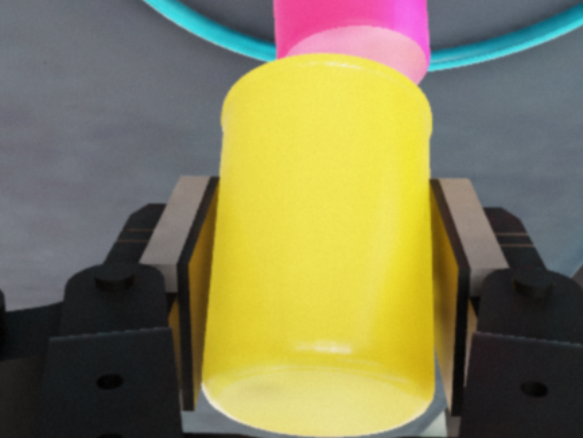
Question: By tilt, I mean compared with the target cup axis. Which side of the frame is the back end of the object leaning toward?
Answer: Left
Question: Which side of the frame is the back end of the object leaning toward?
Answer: Left
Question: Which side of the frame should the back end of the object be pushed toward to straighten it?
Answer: Right
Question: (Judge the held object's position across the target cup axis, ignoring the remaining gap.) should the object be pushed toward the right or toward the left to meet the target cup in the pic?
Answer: toward the right
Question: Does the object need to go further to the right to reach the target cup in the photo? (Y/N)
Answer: Y
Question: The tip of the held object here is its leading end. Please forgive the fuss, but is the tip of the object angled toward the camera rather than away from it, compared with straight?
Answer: No
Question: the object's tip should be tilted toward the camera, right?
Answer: yes
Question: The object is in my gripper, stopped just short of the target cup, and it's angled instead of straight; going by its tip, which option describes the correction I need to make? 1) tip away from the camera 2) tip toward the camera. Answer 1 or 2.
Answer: 2
